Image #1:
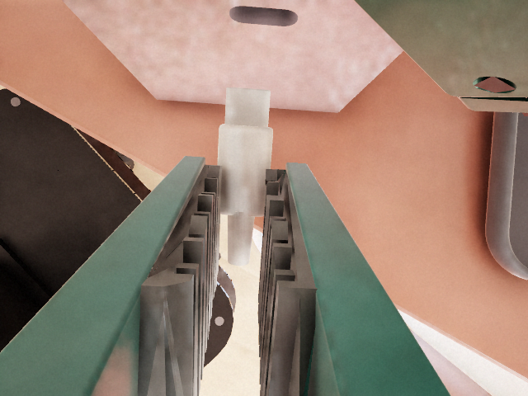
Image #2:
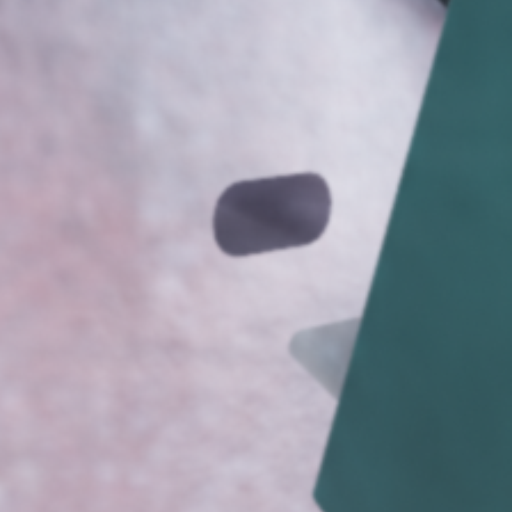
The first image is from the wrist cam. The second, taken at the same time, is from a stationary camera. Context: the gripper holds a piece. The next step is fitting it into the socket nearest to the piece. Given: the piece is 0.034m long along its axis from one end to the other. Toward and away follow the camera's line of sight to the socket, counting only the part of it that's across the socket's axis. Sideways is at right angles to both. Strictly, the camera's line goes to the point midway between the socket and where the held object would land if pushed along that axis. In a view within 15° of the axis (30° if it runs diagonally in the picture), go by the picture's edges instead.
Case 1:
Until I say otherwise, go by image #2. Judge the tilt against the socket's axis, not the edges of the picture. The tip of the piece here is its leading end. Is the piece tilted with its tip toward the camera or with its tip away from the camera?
It's tilted 6° with its tip toward the camera.
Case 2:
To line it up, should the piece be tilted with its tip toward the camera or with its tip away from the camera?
Tilt it 6° with its tip away from the camera.
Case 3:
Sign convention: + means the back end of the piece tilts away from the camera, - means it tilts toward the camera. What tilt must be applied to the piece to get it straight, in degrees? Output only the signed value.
-6
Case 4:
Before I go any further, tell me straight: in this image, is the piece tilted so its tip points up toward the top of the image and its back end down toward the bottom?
Yes
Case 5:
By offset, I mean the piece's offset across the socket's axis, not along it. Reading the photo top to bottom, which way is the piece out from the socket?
Toward the bottom
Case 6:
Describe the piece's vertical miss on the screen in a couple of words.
Too far down
